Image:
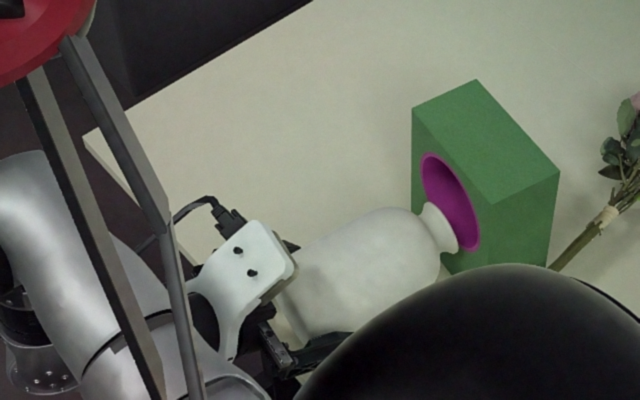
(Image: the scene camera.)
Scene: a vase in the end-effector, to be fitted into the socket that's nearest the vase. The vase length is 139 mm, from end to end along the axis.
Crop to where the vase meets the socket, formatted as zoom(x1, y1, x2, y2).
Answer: zoom(240, 100, 540, 400)
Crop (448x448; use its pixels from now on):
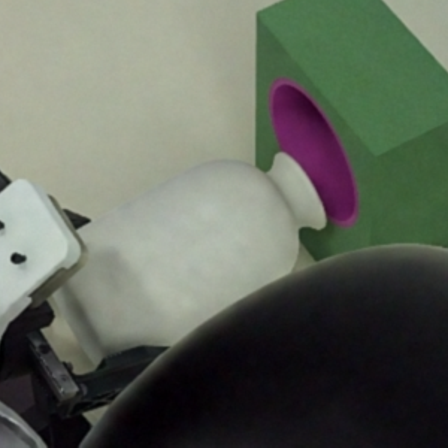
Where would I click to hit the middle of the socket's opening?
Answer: x=312, y=153
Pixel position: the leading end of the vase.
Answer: x=302, y=189
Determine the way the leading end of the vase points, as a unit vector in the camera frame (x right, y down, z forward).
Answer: [0.86, -0.47, 0.19]
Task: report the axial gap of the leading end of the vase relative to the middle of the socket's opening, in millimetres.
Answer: 5.0 mm
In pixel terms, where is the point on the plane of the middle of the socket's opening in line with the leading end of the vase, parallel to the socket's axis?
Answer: x=310, y=185
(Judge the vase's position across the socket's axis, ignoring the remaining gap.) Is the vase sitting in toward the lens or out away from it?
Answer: out
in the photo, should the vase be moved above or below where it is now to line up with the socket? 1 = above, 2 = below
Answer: 1
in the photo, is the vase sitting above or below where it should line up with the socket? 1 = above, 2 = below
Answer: 2
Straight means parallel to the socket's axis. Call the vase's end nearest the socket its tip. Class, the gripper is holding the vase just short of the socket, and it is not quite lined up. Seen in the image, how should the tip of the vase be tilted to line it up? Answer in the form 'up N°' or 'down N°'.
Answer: down 3°
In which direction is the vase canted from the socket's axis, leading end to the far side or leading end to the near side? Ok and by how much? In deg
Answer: near side, 4°
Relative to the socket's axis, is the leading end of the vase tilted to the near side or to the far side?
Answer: near side
